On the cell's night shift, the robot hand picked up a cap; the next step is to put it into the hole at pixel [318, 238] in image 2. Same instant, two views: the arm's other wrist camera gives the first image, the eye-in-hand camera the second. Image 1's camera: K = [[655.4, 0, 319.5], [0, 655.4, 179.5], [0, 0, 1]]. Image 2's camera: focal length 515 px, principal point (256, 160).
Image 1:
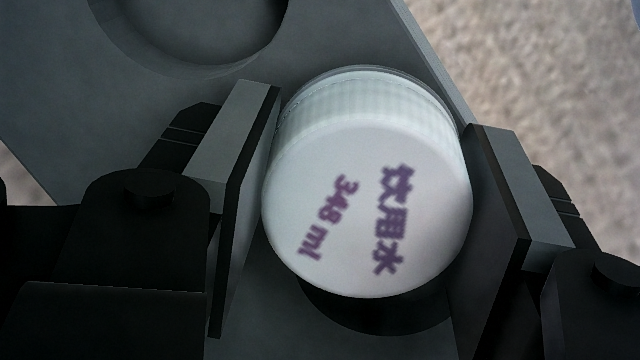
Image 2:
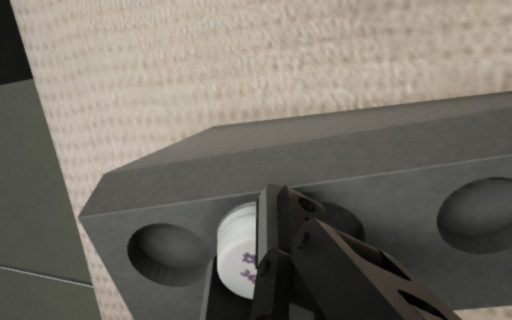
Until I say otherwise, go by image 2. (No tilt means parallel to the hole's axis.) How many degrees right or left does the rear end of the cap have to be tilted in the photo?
5° left.

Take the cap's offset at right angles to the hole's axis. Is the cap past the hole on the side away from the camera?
No

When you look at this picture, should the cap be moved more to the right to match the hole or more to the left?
right

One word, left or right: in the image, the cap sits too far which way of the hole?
left
